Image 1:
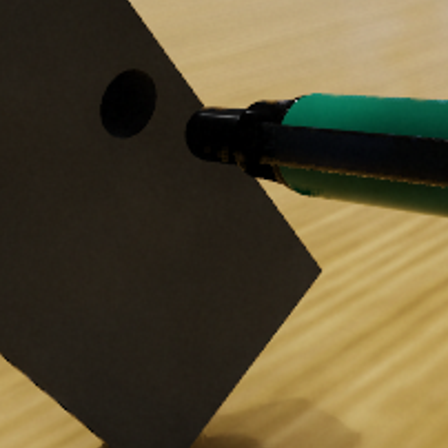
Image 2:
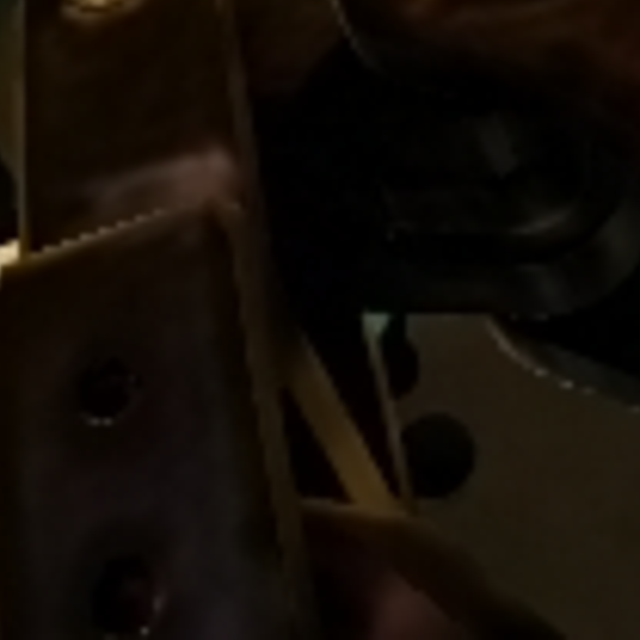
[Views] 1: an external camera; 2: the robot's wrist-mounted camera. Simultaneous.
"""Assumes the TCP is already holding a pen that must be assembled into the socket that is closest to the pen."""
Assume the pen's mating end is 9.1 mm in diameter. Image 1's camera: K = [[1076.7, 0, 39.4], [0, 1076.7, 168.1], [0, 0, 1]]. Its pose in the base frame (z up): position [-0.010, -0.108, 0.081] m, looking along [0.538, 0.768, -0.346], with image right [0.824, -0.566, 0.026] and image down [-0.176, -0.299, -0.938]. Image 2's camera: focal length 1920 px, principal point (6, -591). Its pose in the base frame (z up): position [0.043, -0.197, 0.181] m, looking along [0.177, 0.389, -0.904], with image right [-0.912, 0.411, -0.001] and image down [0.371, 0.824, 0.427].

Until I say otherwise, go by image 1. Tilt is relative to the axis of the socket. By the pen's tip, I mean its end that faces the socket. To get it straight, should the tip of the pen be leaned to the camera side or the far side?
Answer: Lean it 5.1° to the camera side.
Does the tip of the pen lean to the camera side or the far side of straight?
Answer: It leans to the far side, by 5.1°.
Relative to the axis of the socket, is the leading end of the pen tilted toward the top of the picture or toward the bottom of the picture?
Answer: down
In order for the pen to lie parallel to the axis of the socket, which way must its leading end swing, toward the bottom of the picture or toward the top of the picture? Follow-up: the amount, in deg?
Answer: up, 10.8°
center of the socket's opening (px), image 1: (128, 104)
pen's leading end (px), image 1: (198, 132)
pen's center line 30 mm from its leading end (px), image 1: (400, 154)
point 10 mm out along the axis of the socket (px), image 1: (178, 124)
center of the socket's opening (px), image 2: (433, 455)
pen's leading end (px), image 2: (393, 373)
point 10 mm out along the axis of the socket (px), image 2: (403, 398)
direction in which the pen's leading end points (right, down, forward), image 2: [0.40, 0.72, 0.57]
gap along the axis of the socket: 14.3 mm
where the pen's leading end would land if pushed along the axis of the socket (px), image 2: (437, 455)
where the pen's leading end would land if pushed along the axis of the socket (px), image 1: (126, 103)
